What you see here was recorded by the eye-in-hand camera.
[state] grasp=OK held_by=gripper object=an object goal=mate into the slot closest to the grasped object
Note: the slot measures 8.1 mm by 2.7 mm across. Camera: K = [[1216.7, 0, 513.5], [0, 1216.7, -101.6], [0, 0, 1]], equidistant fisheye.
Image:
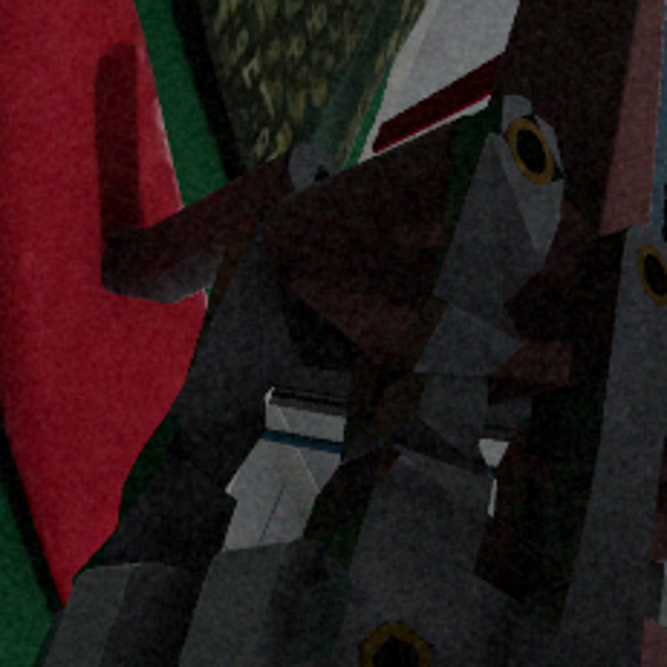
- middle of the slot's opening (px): (320, 182)
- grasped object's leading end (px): (375, 140)
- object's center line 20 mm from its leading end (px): (475, 85)
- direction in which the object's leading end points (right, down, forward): [-0.79, 0.50, 0.34]
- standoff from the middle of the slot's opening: 16.1 mm
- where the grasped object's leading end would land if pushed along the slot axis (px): (302, 180)
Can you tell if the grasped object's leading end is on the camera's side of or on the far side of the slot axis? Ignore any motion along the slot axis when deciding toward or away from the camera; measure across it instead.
camera's side
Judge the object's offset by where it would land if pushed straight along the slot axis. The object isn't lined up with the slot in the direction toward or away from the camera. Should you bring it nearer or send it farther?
Farther
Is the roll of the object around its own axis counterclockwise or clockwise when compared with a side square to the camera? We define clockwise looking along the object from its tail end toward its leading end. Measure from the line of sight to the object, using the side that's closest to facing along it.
counterclockwise
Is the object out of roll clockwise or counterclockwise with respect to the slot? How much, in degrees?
Hard to tell from this view: somewhere between 5° clockwise and 23° counterclockwise. A closer look or another angle would help.
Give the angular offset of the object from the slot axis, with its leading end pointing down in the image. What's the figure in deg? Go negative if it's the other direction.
0
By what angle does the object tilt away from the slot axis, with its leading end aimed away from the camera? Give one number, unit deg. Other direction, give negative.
0
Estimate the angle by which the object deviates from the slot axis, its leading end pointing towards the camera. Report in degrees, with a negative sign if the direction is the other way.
0
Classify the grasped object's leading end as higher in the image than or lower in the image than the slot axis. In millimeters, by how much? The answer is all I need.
higher, 1.7 mm
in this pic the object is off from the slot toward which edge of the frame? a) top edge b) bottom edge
a
